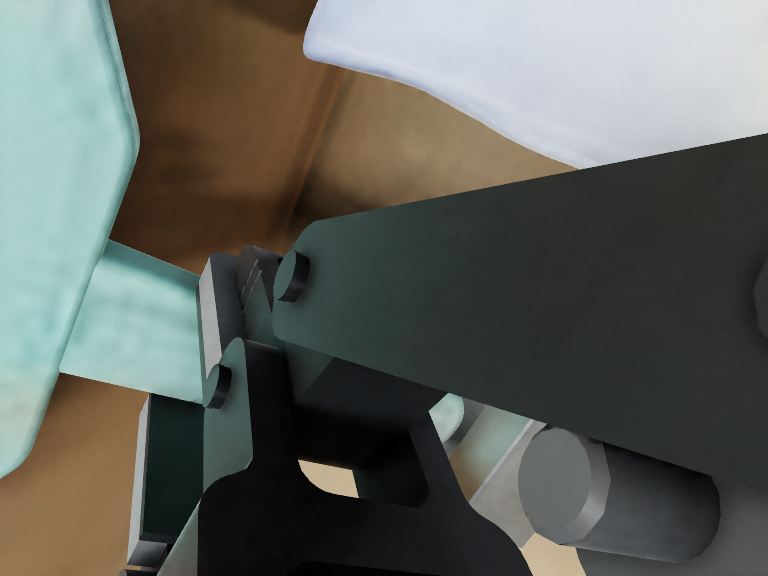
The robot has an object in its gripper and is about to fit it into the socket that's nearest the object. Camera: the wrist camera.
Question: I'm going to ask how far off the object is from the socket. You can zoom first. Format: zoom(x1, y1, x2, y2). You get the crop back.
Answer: zoom(400, 330, 600, 530)
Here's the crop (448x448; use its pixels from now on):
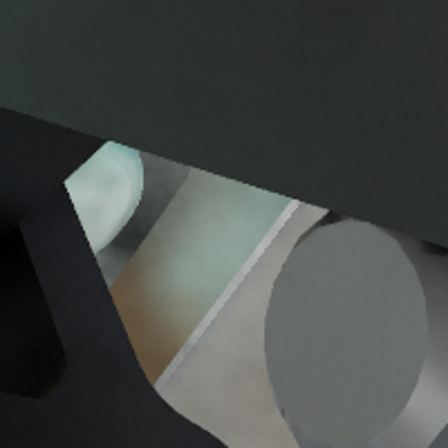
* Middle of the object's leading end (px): (116, 198)
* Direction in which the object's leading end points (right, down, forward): [0.84, 0.33, 0.43]
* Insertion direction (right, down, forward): [0.86, 0.31, 0.41]
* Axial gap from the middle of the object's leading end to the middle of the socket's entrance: 2.8 mm
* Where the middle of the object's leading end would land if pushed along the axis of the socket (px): (139, 204)
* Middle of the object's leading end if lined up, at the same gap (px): (106, 192)
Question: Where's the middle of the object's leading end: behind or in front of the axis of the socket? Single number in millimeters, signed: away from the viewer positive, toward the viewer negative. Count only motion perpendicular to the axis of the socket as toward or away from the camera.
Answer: -2.2
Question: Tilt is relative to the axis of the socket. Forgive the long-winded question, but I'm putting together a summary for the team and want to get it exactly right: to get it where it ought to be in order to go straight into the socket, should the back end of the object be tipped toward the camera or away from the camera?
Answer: Away
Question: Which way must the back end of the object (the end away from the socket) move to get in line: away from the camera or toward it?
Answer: Away from the camera
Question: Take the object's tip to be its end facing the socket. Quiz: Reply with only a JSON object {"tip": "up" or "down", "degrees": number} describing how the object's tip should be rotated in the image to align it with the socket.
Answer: {"tip": "up", "degrees": 2}
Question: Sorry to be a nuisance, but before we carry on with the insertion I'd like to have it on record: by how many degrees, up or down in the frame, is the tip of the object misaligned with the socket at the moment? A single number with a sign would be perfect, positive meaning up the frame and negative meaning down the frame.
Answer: -2°
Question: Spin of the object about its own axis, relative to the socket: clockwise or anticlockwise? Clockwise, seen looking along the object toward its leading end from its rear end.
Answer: Anticlockwise
